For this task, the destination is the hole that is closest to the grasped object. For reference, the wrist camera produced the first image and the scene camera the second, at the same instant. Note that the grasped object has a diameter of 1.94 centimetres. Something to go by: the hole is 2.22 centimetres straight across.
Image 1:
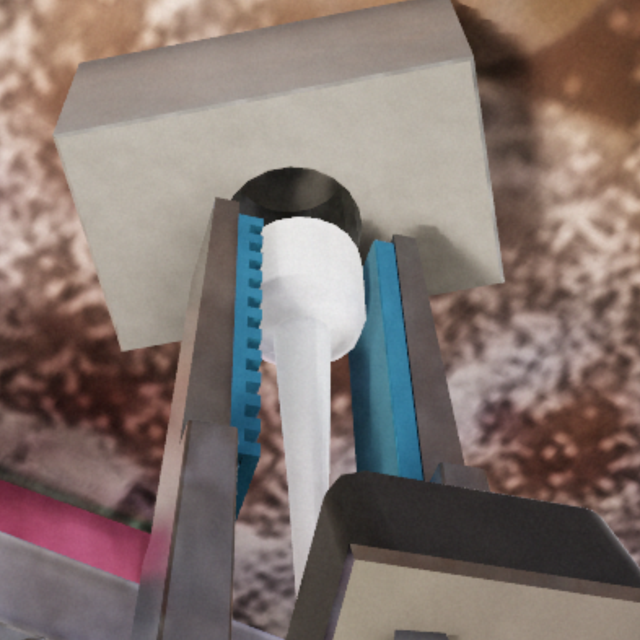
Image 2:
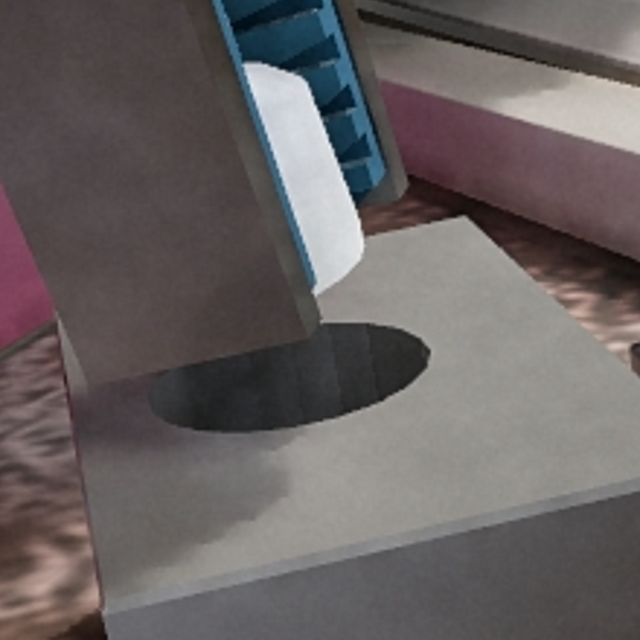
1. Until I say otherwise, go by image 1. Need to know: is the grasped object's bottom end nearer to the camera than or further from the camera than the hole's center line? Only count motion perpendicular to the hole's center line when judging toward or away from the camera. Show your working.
Image 1: leading end at (299, 264), hole at (292, 229)
Image 2: leading end at (246, 287), hole at (288, 374)
Let g be the gap along the axis, d the offset away from image 1's camera, and s the offset to the right in image 1
s ≈ 0.8 mm
In image 1 it looks 5.5 mm out along the axis: 0.48 g + 0.87 d = 5.5
In image 2 it looks 7.1 mm out along the axis: 0.94 g + 0.02 d - 0.35 s = 7.1
Solving: g = 7.8 mm, d = 2.0 mm
Answer: Further

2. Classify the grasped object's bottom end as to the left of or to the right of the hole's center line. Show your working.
Leading end at (299, 264), hole at (292, 229)
Gap along the axis ≈ 7.8 mm
Pushed straight in, it lands at (298, 240)
Its miss has a component of 5.0 px to the right
Scale that way ≈ 6.23 px/mm
Offset = 5.0 / 6.23 = 0.8 mm
Answer: Right

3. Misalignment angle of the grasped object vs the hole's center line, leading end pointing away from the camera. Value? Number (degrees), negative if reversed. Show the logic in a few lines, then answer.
If it were straight, the grasped object would be seen about 31° from end-on
It's seen about 41° from end-on
Its back end leans 41 - 31 = 10° further from the camera, so its leading end points nearer to the camera
Answer: -10
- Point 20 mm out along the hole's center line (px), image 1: (295, 296)
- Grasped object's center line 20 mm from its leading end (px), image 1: (303, 356)
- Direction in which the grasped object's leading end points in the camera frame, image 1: [-0.05, -0.61, 0.79]
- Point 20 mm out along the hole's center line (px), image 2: (243, 122)
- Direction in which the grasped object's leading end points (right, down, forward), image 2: [0.33, 0.86, 0.40]
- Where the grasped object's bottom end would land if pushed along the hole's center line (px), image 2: (264, 381)
